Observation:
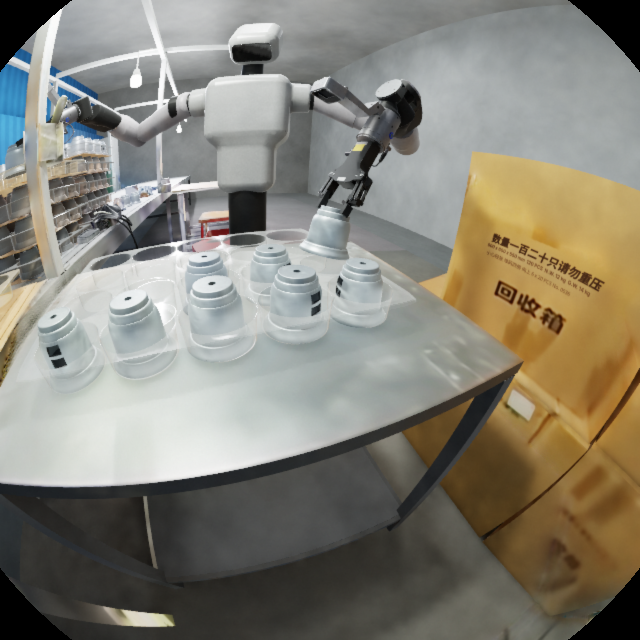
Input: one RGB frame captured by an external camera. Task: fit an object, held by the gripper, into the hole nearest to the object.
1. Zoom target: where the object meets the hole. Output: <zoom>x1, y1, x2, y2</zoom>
<zoom>250, 190, 380, 320</zoom>
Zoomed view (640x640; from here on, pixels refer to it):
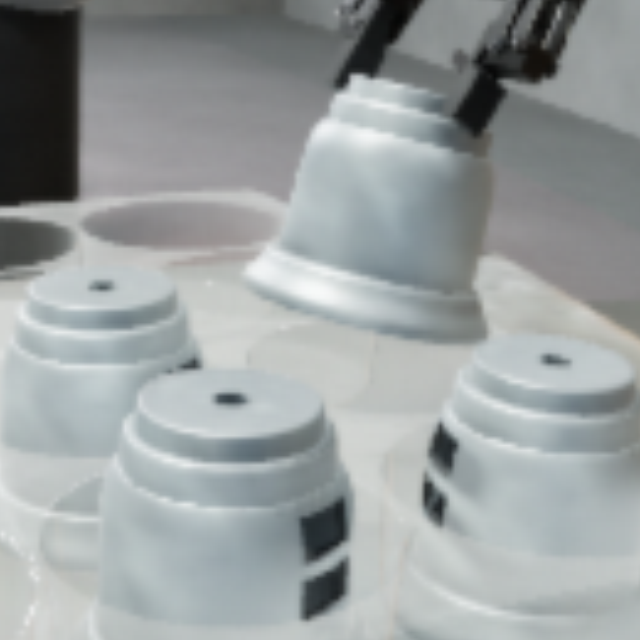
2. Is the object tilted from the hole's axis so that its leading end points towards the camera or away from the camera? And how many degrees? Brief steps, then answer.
If it were straight, the object would be seen about 72° from end-on
It's seen about 81° from end-on
Its top leans 81 - 72 = 9° away from the camera, so its leading end points towards the camera
Answer: towards, 9 degrees
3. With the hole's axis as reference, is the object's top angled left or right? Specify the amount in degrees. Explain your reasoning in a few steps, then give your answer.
Leading end at (365, 309)
50 mm back along its center line: (398, 176)
If it were straight, that would be at (374, 176)
The difference has a component of 23.5 px right
At about 2.84 px/mm, that's 23.5 / 2.84 = 8.3 mm
Its top leans asin(8.3 / 50) = 10° that way, so its leading end points left
Answer: right, 10 degrees
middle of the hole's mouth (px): (384, 361)
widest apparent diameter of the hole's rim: 275 px
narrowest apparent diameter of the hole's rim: 94 px
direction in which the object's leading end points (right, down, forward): [-0.23, 0.90, 0.38]
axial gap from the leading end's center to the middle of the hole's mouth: 19.2 mm
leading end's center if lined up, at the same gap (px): (388, 312)
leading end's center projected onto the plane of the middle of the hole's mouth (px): (361, 359)
